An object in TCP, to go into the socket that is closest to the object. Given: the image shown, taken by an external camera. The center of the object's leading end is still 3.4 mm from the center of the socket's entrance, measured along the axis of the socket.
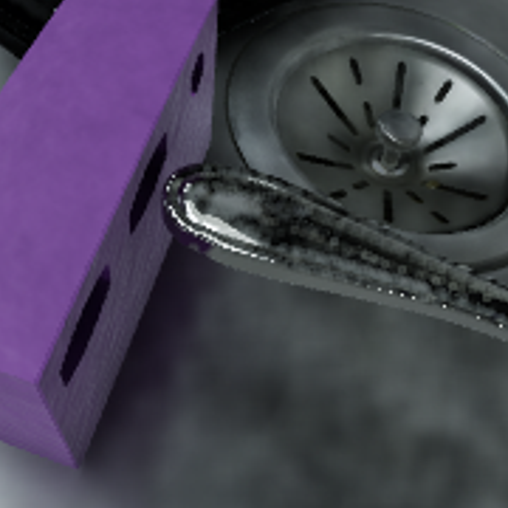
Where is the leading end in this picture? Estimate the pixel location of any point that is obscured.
(164, 191)

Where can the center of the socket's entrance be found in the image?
(149, 182)

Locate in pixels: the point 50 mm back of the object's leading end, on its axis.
(405, 274)

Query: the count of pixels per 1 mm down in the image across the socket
5.0

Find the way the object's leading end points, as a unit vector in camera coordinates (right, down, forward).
[-0.92, -0.33, 0.21]

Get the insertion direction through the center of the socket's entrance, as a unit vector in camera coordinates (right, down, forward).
[-0.94, -0.28, 0.20]

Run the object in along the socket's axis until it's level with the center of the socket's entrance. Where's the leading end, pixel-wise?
(148, 186)

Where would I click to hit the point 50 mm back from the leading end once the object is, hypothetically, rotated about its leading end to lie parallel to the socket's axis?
(409, 260)

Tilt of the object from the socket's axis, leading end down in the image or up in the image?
Up

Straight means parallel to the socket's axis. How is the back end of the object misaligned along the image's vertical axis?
Tilted down

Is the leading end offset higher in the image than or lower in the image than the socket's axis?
Lower

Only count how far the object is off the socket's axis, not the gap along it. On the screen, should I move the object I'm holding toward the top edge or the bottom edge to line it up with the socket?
top

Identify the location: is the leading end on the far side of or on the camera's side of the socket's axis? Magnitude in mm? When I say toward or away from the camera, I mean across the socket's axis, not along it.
Unclear from this view: probably between 7.0 mm to the camera's side and 4.0 mm to the far side. A closer look or another angle would help.

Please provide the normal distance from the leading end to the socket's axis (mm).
1.0 mm
